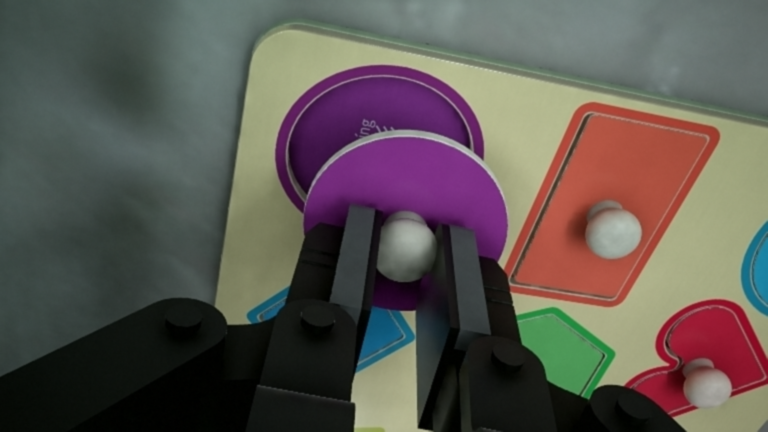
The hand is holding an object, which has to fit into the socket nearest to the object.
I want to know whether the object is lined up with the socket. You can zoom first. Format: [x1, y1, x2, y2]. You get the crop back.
[240, 0, 640, 400]
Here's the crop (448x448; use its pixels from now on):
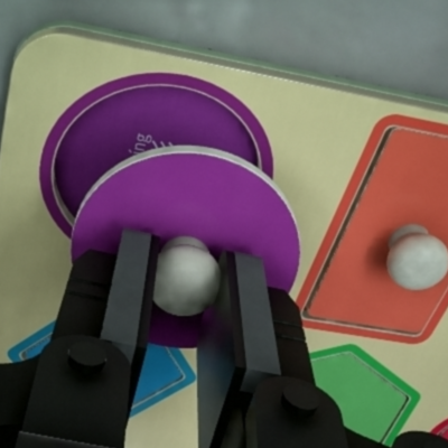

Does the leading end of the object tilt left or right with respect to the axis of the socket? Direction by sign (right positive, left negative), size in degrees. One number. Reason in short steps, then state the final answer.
Leading end at (185, 248)
10 mm back along its center line: (184, 277)
If it were straight, that would be at (188, 283)
The difference has a component of 3.7 px left
At about 5.63 px/mm, that's 3.7 / 5.63 = 0.7 mm
Its back end leans asin(0.7 / 10) = 4° that way, so its leading end points right
So: +4

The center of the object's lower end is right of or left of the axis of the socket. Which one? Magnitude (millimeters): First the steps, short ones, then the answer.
Leading end at (185, 248), socket at (156, 179)
Gap along the axis ≈ 24.0 mm
Pushed straight in, it lands at (178, 177)
Its miss has a component of 21.4 px right
Scale that way ≈ 4.76 px/mm
Offset = 21.4 / 4.76 = 4.5 mm
So: right, 4.5 mm

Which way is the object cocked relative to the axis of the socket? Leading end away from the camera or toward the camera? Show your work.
Leading end at (185, 248)
10 mm back along its center line: (184, 277)
If it were straight, that would be at (188, 283)
The difference has a component of 5.5 px toward the camera
At about 4.28 px/mm, that's 5.5 / 4.28 = 1.3 mm
Its back end leans asin(1.3 / 10) = 7° that way, so its leading end points away from the camera
So: away

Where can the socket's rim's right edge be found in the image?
(260, 170)

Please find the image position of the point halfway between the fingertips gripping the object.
(178, 306)

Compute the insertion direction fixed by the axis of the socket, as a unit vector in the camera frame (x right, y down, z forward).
[-0.04, -0.61, 0.79]

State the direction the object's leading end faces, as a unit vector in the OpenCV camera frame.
[0.04, -0.51, 0.86]

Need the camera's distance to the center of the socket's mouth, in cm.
17.8 cm
